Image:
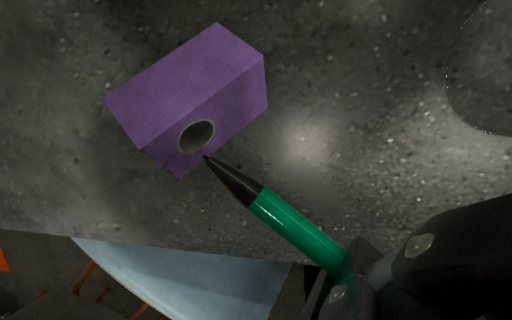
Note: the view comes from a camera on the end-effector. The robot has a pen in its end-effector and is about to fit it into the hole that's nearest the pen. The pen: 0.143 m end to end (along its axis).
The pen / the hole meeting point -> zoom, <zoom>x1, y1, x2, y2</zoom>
<zoom>140, 90, 280, 230</zoom>
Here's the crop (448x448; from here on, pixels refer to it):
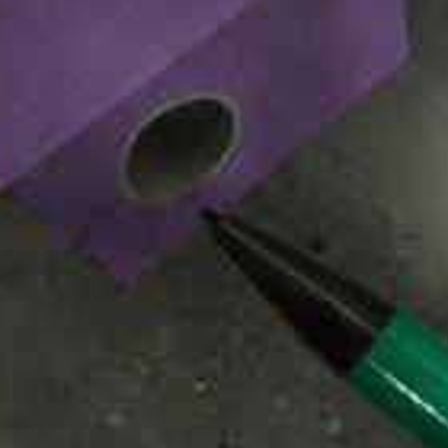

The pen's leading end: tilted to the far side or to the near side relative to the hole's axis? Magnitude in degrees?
17.1° to the near side

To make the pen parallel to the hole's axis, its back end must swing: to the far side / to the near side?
Near side
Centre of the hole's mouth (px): (181, 149)
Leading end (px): (202, 211)
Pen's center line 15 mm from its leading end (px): (305, 292)
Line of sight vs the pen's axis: 75.9°
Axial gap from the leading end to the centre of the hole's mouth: 0.0080 m
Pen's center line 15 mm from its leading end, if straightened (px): (283, 303)
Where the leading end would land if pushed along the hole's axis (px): (163, 166)
